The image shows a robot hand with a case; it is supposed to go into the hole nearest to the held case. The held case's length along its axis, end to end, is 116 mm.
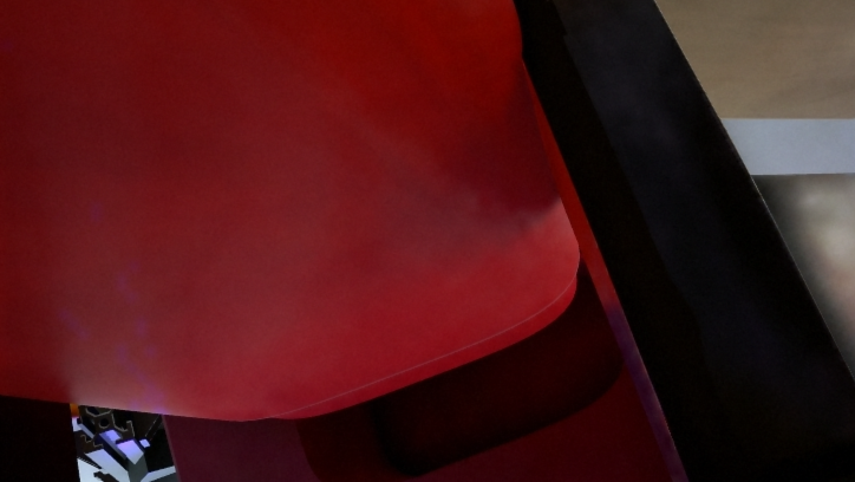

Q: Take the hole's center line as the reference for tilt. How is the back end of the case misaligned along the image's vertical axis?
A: Tilted up
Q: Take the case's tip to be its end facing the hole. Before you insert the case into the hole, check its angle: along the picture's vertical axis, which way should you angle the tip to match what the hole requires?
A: Up
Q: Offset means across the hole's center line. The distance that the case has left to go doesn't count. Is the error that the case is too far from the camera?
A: Yes
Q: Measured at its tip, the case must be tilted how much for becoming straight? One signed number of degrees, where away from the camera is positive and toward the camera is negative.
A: -6.4°
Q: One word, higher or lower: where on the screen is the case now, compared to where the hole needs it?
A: higher
